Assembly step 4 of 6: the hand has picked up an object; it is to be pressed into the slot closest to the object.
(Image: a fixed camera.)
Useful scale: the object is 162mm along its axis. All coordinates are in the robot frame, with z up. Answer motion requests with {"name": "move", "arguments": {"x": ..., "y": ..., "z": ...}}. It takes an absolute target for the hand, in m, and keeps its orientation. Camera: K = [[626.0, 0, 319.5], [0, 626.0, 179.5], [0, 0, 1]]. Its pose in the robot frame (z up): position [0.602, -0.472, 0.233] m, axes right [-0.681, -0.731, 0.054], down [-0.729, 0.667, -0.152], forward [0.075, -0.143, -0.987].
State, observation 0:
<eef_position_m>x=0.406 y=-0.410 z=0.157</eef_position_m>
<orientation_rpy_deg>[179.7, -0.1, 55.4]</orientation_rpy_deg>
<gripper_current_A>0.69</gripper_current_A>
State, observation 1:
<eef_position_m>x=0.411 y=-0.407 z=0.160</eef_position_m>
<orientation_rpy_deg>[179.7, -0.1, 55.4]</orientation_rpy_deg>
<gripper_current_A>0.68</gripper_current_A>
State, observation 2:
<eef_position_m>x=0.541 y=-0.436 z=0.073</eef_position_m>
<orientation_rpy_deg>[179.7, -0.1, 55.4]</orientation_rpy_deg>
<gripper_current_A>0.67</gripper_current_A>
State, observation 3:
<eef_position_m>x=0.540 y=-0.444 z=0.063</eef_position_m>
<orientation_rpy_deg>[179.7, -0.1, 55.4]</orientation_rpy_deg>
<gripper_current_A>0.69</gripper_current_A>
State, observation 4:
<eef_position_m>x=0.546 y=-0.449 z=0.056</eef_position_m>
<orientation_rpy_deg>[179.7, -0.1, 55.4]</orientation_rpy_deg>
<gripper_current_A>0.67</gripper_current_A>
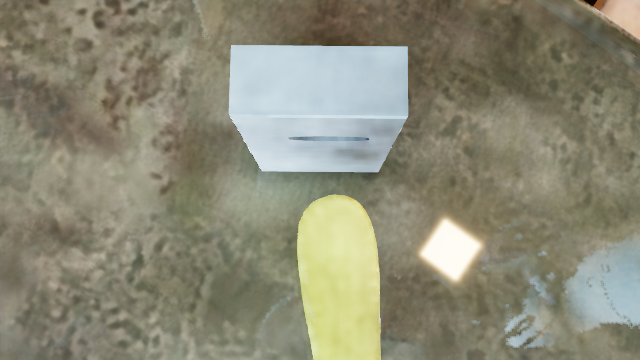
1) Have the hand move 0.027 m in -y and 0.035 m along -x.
{"name": "move", "arguments": {"x": 0.511, "y": -0.476, "z": 0.056}}
